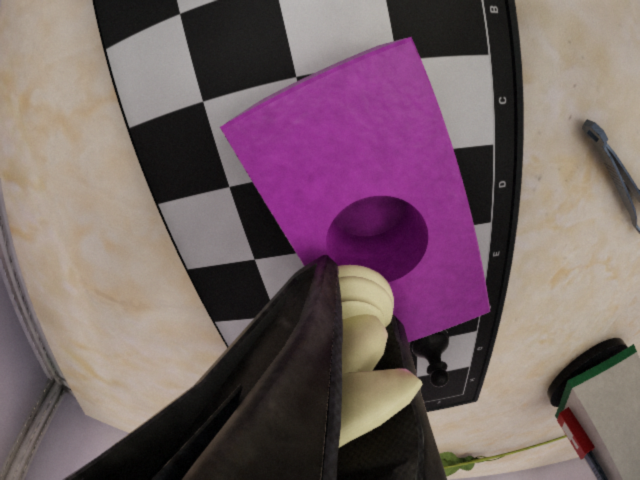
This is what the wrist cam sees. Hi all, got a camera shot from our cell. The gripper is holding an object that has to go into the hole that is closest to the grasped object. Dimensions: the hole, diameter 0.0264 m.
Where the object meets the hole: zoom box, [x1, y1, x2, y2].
[190, 110, 560, 480]
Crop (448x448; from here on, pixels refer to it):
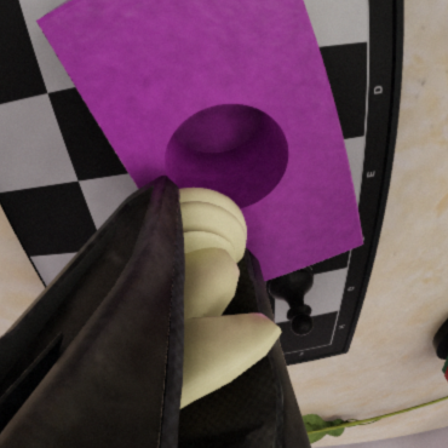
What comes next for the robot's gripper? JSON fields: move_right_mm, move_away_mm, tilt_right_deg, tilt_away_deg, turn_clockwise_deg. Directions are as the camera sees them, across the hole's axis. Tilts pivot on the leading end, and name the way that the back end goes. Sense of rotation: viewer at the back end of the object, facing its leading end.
{"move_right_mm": 10.1, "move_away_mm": -15.6, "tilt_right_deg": -2, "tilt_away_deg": 2, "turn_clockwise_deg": 0}
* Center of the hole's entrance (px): (227, 161)
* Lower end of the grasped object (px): (190, 231)
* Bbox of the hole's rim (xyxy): [164, 103, 288, 211]
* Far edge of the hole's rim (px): (232, 210)
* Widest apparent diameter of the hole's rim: 125 px
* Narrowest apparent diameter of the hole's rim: 106 px
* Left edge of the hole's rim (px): (165, 170)
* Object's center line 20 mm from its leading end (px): (197, 298)
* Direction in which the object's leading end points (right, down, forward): [0.00, -0.49, 0.87]
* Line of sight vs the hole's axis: 33 degrees
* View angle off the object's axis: 40 degrees
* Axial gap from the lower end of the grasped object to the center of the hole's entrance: 3 mm
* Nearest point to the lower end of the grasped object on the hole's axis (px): (229, 168)
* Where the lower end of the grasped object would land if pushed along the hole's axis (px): (189, 224)
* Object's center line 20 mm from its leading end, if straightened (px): (194, 301)
